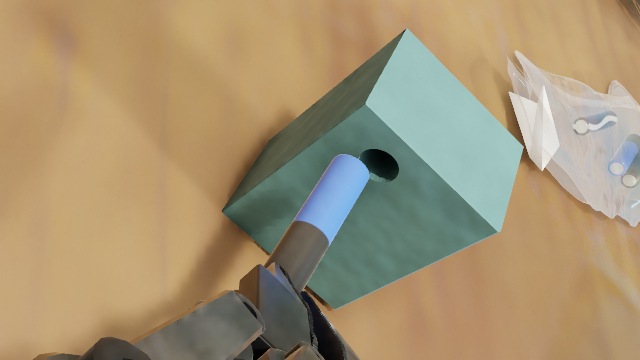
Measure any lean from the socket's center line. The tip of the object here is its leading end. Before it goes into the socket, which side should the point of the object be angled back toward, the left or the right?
It should be angled back toward the left.

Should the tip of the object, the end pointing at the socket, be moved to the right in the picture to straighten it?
No

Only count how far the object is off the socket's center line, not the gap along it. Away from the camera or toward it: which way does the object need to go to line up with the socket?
away

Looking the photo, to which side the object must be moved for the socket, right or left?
Right

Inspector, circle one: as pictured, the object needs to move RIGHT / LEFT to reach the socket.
Right

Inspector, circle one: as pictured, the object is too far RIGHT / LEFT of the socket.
Left

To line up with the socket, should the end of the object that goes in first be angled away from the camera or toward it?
away
